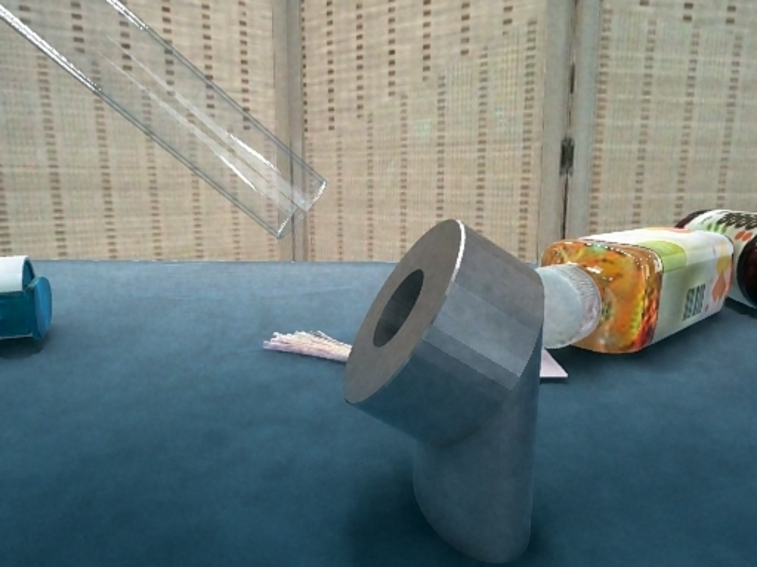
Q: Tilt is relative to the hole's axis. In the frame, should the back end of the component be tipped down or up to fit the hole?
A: down
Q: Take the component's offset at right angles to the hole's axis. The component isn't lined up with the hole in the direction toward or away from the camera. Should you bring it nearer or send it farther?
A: Nearer
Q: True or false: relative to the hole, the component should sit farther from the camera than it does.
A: False
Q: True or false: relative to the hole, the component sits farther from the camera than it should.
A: True
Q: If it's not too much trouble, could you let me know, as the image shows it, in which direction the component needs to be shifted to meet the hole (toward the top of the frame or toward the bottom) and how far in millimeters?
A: Toward the bottom of the frame, 9.0 mm
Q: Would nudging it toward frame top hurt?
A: Yes
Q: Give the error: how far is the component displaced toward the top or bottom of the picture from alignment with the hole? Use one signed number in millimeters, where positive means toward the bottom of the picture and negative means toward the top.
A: -9.0 mm
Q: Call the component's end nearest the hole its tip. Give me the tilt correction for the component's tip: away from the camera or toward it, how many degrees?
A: Toward the camera, 6°
